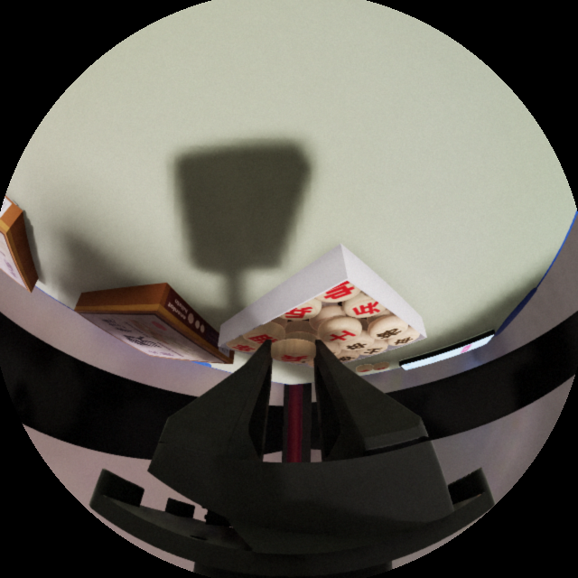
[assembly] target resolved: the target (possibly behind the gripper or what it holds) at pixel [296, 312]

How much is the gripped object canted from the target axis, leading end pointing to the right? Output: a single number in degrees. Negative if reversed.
0
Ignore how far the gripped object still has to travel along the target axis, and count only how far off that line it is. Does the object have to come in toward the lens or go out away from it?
in
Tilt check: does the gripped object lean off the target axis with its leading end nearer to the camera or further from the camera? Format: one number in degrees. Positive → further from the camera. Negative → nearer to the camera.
-1
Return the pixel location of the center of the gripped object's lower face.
[293, 344]
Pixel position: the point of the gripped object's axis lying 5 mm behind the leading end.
[293, 353]
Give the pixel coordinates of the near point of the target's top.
[297, 300]
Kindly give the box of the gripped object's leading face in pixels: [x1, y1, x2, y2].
[271, 337, 315, 350]
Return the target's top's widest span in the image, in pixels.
47 px
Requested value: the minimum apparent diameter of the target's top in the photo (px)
21 px
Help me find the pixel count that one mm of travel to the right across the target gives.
1.9
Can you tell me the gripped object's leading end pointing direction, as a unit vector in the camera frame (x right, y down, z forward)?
[0.01, -0.85, 0.53]
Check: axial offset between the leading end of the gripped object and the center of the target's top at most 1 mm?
no
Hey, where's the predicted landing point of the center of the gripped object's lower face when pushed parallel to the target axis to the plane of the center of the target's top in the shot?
[293, 323]
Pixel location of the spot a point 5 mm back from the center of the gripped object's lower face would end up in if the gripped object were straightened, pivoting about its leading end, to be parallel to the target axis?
[293, 353]
